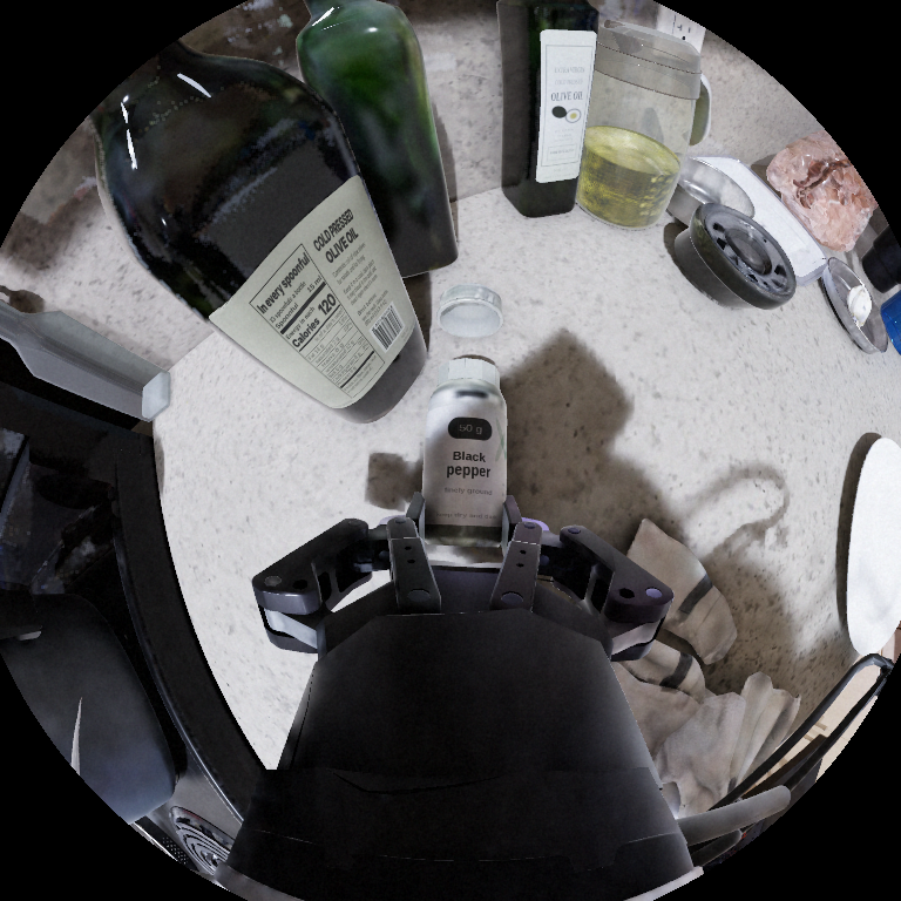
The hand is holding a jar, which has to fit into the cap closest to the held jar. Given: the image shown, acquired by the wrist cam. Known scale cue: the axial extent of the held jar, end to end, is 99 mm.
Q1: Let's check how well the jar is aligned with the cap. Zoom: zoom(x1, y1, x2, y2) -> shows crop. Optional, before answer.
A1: zoom(240, 160, 670, 590)
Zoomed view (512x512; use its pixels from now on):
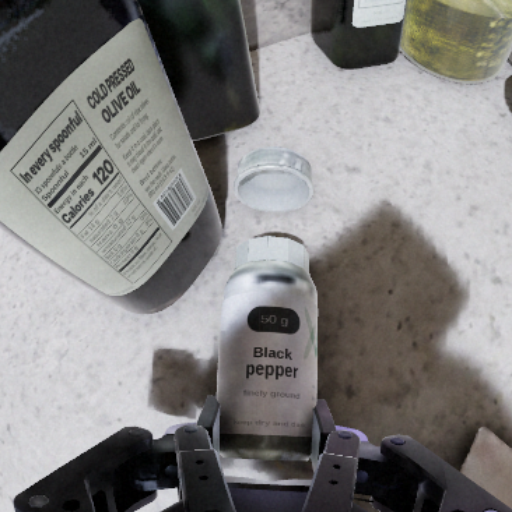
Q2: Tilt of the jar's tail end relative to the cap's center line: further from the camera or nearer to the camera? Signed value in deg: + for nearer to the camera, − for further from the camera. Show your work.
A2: If it were straight, the jar would be seen about 63° from end-on
It's seen about 62° from end-on
Its tail end leans 63 - 62 = 1° nearer to the camera, so its leading end points further from the camera
Answer: 1
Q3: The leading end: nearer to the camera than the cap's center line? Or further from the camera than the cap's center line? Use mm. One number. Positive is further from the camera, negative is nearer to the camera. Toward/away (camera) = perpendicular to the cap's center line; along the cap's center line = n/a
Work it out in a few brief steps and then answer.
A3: Leading end at (271, 254), cap at (273, 191)
Gap along the axis ≈ 36.6 mm
Pushed straight in, it lands at (273, 195)
Its miss has a component of 4.8 px further from the camera
Scale that way ≈ 1.08 px/mm
Offset = 4.8 / 1.08 = 4.4 mm
Answer: 4.4
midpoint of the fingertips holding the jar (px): (266, 415)
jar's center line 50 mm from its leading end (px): (268, 351)
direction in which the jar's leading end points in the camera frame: [0.05, -0.96, 0.26]
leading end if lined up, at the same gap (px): (271, 250)
